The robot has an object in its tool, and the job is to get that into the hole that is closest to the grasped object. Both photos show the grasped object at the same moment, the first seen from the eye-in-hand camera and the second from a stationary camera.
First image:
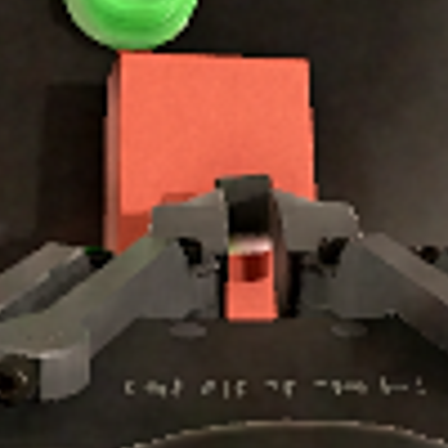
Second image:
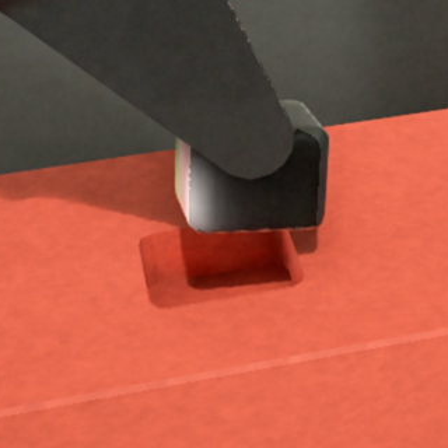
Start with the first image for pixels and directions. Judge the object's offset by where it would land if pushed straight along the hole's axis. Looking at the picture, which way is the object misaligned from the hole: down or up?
Up

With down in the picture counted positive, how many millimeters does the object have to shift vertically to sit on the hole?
3.4 mm

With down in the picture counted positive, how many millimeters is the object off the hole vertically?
-3.4 mm

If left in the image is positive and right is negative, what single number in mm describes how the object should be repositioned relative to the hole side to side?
+0.6 mm

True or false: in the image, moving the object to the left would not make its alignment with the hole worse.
True

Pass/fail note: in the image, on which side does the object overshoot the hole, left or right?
Right

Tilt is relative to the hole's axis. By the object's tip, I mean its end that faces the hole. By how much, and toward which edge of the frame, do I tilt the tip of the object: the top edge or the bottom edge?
8.4° toward the top edge

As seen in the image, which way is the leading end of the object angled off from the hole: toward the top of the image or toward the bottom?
bottom

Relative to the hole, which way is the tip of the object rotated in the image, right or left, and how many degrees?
Right, 10.8 degrees

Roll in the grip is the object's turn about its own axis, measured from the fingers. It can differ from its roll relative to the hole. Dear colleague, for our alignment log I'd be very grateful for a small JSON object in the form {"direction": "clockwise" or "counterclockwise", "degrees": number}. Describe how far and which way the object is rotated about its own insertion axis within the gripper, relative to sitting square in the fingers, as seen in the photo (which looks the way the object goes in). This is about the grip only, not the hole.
{"direction": "counterclockwise", "degrees": 4.7}

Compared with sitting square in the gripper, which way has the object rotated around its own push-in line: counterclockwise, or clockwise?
It has rotated counterclockwise, by 4.7 degrees.

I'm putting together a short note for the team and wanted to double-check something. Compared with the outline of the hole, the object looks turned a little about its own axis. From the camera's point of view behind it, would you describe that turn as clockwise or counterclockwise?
Counterclockwise

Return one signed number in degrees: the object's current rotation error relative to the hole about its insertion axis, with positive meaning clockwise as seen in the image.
-1.9

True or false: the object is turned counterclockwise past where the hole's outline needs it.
True
